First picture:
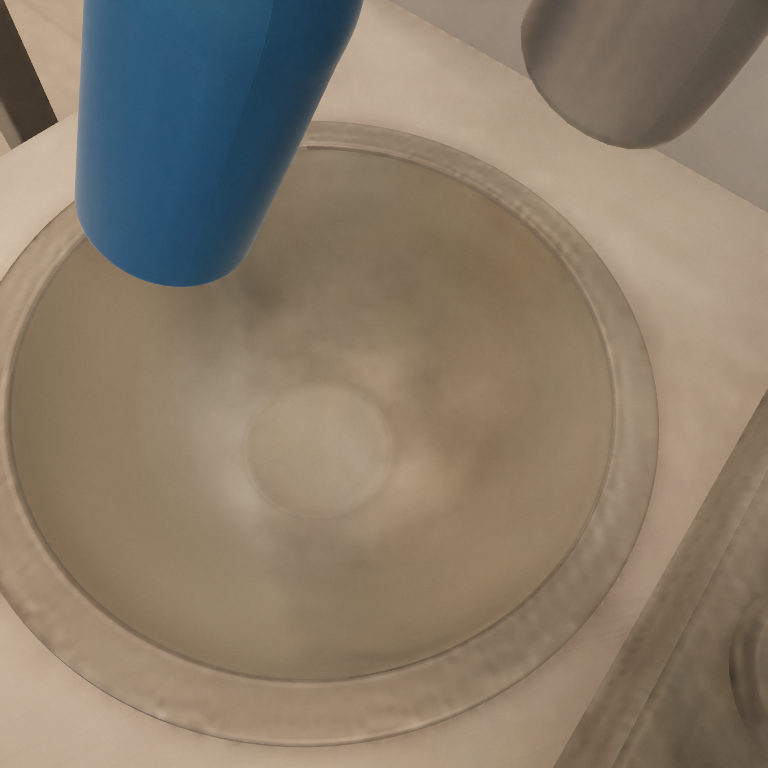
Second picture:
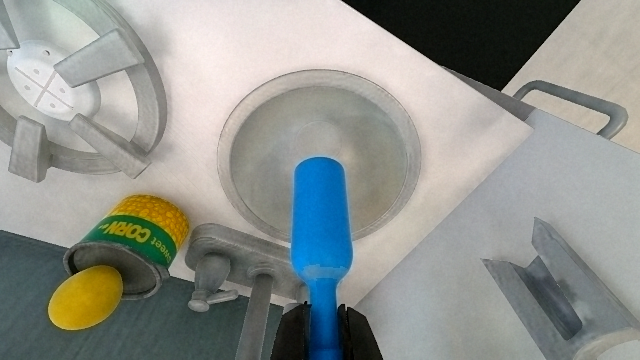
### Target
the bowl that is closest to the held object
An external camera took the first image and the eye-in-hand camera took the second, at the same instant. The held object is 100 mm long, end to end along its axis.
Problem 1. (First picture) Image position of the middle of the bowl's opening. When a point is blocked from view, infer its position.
(323, 354)
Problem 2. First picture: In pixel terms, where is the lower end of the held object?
(167, 218)
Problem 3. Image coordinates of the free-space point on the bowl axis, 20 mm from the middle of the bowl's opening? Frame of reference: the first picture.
(323, 307)
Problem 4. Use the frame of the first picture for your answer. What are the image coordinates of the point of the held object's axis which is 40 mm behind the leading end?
(212, 45)
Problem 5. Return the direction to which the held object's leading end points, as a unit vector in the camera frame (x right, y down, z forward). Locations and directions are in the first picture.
[-0.43, 0.37, 0.82]
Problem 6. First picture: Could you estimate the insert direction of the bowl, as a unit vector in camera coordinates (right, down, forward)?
[-0.08, 0.47, 0.88]
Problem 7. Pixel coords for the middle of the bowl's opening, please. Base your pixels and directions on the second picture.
(319, 177)
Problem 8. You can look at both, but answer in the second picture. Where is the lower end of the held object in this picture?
(319, 171)
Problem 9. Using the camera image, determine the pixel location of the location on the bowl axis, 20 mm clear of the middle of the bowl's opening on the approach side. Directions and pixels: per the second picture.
(319, 191)
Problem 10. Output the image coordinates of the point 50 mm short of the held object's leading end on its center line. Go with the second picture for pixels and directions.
(321, 248)
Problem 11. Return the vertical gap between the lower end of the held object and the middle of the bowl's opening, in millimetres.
39.3 mm
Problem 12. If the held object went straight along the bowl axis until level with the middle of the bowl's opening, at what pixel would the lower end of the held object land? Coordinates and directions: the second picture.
(318, 144)
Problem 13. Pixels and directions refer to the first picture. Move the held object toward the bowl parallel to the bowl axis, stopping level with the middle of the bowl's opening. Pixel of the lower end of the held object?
(203, 331)
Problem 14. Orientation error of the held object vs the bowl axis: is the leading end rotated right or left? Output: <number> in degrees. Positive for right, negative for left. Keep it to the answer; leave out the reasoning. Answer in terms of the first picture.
-20
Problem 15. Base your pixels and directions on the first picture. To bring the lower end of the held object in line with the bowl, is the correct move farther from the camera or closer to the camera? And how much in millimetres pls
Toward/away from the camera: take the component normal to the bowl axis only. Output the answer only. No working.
closer, 11.5 mm
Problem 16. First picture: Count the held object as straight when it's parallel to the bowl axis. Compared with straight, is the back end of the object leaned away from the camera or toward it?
Toward the camera
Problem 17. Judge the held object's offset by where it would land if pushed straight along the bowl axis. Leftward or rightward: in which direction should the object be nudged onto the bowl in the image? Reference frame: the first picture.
Rightward
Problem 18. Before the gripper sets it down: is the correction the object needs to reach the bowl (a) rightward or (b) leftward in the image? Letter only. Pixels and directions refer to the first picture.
a
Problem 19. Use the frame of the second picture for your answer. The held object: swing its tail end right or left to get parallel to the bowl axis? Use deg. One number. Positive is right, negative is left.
0
